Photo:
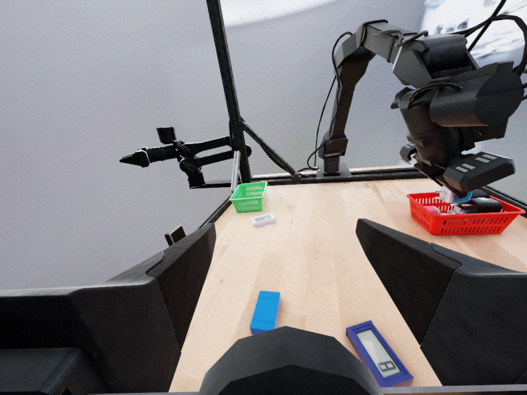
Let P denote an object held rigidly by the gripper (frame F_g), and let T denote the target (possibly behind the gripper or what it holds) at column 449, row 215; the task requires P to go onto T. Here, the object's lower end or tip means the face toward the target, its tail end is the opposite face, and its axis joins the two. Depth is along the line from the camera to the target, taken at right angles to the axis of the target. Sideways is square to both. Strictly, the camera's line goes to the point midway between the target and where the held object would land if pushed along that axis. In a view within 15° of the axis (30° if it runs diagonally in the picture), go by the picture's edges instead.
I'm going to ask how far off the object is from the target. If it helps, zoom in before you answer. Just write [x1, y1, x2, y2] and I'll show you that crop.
[400, 170, 500, 270]
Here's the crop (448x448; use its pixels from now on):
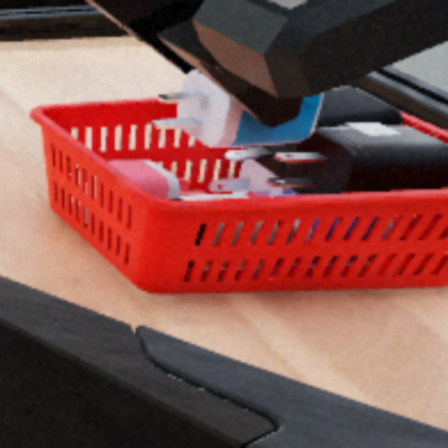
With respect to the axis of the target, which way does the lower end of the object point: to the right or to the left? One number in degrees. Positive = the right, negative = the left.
+2
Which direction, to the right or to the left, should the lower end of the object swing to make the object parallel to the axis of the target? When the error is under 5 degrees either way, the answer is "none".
none
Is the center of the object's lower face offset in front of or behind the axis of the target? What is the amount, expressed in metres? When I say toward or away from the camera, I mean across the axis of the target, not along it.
Unclear from this view: probably between 0.0060 m in front and 0.0050 m behind. I'd look again from closer, or from another side.
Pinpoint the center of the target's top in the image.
[221, 203]
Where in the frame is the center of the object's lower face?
[239, 137]
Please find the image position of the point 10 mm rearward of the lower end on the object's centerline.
[243, 116]
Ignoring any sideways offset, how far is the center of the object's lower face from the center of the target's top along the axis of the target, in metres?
0.0334 m
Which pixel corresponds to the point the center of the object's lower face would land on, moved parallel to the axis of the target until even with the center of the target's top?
[221, 203]
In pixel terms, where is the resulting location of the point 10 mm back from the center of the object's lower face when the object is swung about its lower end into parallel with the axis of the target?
[244, 116]
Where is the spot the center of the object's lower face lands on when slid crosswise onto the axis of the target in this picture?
[238, 137]
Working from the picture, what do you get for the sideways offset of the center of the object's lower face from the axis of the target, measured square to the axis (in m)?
0.0005
